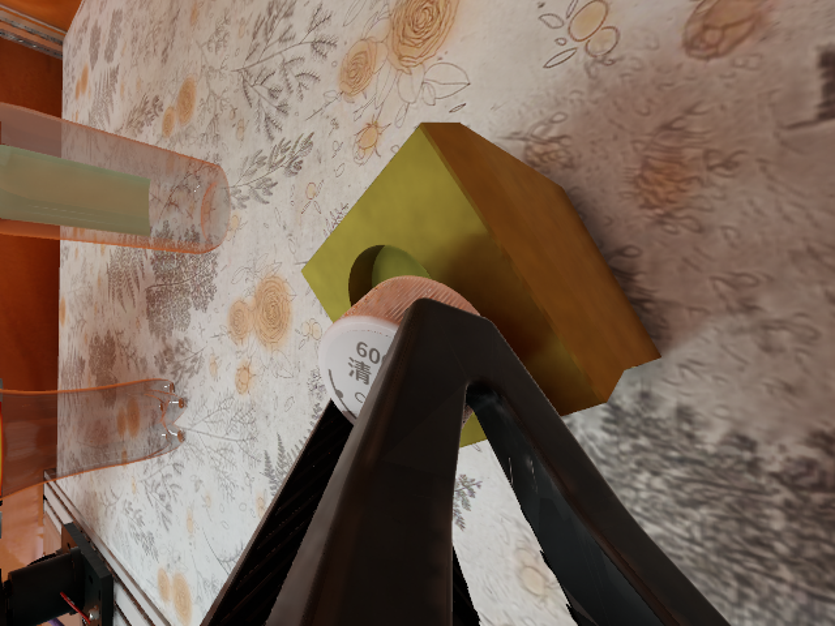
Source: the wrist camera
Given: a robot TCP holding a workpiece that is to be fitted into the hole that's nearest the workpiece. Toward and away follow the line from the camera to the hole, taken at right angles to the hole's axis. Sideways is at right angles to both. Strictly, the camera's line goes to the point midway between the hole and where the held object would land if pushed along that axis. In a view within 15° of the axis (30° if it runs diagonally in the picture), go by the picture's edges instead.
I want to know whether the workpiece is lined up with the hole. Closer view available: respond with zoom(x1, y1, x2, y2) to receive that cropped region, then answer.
zoom(320, 80, 750, 510)
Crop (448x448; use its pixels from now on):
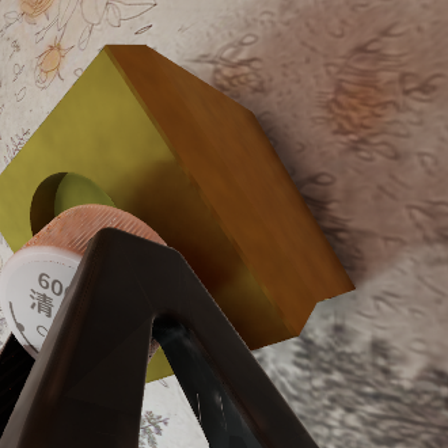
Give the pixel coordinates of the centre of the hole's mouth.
[75, 234]
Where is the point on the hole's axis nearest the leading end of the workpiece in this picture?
[33, 255]
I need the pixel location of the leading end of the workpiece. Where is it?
[109, 275]
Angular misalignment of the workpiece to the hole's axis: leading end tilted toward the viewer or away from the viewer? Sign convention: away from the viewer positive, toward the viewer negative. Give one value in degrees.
+3
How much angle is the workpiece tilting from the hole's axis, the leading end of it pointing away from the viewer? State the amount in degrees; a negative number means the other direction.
+3
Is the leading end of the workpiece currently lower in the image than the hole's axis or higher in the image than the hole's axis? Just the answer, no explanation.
Lower
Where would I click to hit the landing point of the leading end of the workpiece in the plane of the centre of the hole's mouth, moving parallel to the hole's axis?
[147, 250]
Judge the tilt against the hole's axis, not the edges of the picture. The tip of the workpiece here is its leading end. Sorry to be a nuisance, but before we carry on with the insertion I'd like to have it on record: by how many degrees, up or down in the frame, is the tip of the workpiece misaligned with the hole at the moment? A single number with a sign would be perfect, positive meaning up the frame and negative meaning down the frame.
+11°
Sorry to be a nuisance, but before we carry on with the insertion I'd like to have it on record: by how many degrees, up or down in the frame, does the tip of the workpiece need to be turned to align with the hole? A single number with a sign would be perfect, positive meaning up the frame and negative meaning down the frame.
-11°
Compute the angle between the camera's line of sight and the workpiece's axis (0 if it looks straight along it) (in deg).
44°
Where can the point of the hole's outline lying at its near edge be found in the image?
[116, 208]
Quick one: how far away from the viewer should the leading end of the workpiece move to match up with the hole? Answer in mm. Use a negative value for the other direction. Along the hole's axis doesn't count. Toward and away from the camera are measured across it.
+16.8
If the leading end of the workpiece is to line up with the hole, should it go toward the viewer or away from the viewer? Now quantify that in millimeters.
Away, 16.8 mm
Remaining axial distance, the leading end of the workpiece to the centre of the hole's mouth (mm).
13.9 mm
